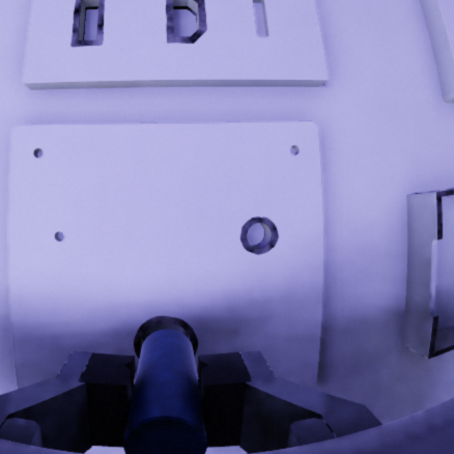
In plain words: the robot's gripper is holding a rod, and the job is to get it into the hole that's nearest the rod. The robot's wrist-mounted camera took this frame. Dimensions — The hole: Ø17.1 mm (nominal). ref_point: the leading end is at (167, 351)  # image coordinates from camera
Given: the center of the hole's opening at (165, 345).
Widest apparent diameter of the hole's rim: 50 px
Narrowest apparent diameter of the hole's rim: 44 px

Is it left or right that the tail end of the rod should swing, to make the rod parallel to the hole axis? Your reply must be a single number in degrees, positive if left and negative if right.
0

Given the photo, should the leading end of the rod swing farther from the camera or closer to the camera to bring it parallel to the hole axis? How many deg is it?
Farther, 1°
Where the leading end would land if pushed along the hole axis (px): (167, 336)
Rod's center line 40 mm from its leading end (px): (165, 423)
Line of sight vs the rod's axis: 24°
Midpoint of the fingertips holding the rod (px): (166, 376)

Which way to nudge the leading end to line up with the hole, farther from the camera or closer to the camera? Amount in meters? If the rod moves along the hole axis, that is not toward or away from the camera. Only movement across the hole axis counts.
Farther, 0.0034 m

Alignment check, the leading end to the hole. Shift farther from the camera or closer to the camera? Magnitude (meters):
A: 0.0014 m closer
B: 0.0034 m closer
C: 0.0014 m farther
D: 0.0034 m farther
D
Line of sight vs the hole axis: 23°
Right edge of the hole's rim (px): (191, 344)
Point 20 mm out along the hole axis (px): (165, 369)
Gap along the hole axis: 0.0134 m
